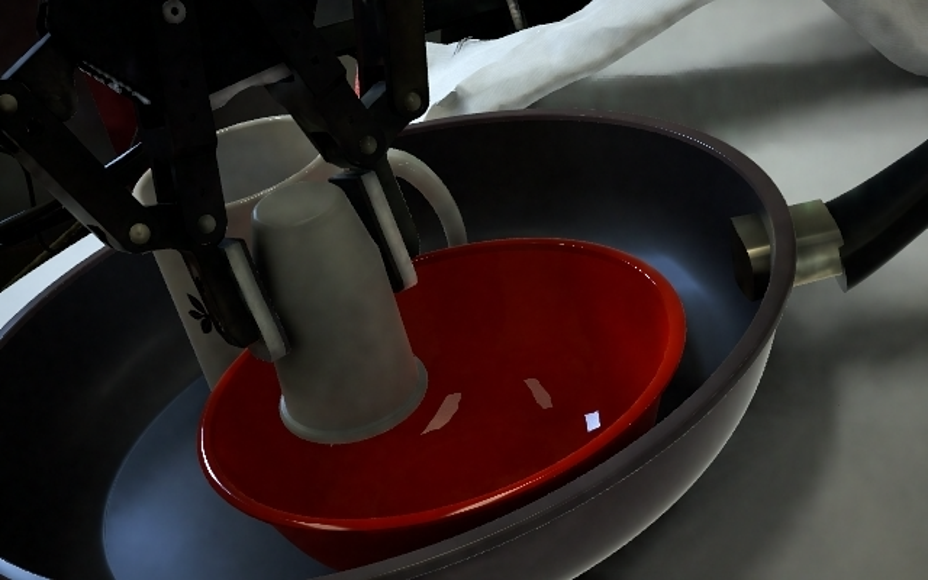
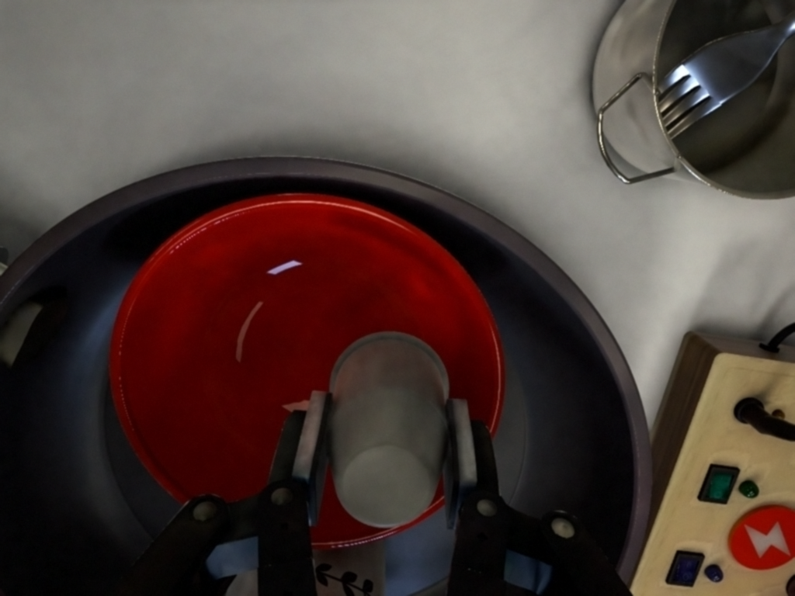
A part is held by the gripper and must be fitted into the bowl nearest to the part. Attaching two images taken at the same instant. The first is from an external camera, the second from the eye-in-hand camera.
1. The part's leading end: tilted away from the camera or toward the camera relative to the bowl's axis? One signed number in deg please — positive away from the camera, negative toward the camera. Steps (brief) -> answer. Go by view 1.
Leading end at [355, 398]
50 mm back along its center line: [314, 262]
If it were straight, that would be at [305, 259]
The difference has a component of 5.3 px toward the camera
At about 1.47 px/mm, that's 5.3 / 1.47 = 3.6 mm
Its back end leans asin(3.6 / 50) = 4° that way, so its leading end points away from the camera
Answer: 4

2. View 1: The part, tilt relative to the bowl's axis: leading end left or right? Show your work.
Leading end at [355, 398]
50 mm back along its center line: [314, 262]
If it were straight, that would be at [305, 259]
The difference has a component of 8.2 px right
At about 3.45 px/mm, that's 8.2 / 3.45 = 2.4 mm
Its back end leans asin(2.4 / 50) = 3° that way, so its leading end points left
Answer: left

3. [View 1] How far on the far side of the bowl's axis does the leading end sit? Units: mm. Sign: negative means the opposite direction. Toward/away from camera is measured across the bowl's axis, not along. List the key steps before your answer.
View 1: leading end at [355, 398], bowl at [435, 363]
View 2: leading end at [389, 386], bowl at [308, 391]
Let g be the gap along the axis, d the offset away from view 1's camera, and s the offset to the right in view 1
s ≈ -27.5 mm
In view 1 it looks -2.5 mm out along the axis: 0.86 g + 0.51 d + 0.02 s = -2.5
In view 2 it looks -10.2 mm out along the axis: 0.48 g + 0.87 d - 0.1 s = -10.2
Solving: g = 9.7 mm, d = -20.3 mm
Answer: -20.3

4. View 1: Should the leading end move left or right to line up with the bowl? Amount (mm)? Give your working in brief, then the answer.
Leading end at [355, 398], bowl at [435, 363]
Gap along the axis ≈ 9.3 mm
Pushed straight in, it lands at [364, 422]
Its miss has a component of 86.9 px left
Scale that way ≈ 3.16 px/mm
Offset = 86.9 / 3.16 = 27.5 mm
Answer: 27.5 mm right

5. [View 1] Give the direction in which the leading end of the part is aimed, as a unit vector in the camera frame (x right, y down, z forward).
[0.20, 0.83, 0.53]

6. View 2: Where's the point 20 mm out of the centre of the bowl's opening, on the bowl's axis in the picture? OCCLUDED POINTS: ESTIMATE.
[301, 416]

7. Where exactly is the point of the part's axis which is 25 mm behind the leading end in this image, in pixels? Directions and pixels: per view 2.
[388, 413]

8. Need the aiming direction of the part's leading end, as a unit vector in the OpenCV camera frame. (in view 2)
[0.00, -0.22, 0.98]

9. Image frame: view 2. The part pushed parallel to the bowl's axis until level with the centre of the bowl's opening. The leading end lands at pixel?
[389, 376]

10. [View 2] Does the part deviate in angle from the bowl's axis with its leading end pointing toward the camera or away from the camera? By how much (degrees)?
5 degrees away

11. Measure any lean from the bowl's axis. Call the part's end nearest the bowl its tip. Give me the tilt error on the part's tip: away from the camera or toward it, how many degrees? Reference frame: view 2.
Away from the camera, 5°

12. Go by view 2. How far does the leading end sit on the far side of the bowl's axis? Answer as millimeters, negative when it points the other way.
-12.2
